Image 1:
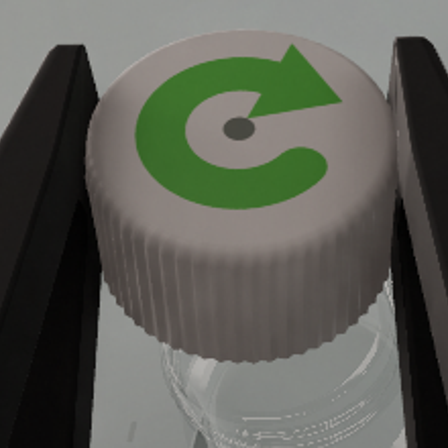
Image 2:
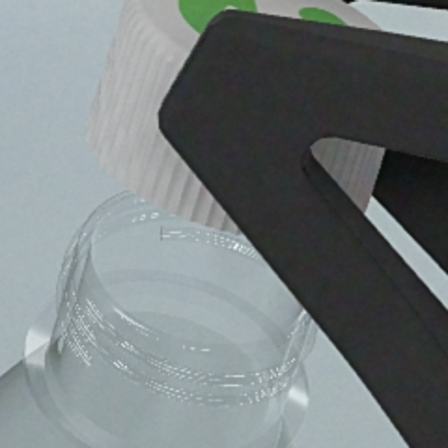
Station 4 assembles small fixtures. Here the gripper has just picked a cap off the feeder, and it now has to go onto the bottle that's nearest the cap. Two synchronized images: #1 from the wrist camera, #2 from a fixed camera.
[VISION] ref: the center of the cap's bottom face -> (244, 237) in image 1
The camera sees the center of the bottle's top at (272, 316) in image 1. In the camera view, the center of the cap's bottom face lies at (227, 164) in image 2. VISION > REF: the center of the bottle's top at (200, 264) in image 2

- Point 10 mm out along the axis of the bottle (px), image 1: (249, 264)
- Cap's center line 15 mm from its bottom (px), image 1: (240, 142)
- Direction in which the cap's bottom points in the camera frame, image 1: [0.08, 0.69, 0.72]
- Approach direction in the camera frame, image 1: [0.31, 0.68, 0.67]
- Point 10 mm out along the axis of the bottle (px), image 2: (221, 197)
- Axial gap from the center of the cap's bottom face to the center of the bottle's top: 14.2 mm
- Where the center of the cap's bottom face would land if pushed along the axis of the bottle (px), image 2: (198, 260)
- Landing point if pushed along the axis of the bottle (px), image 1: (277, 312)
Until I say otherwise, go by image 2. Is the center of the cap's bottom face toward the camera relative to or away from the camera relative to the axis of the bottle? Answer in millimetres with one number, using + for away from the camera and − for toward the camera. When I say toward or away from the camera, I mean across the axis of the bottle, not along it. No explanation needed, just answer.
0.6
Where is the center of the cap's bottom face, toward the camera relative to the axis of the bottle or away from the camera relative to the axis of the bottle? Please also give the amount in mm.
Away, 0.6 mm
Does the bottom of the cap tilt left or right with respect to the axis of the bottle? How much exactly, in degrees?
Left, 0.3°
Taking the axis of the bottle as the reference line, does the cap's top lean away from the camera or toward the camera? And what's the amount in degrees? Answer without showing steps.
Away, 13.6°
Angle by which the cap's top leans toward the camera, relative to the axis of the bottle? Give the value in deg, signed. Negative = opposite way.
-13.6
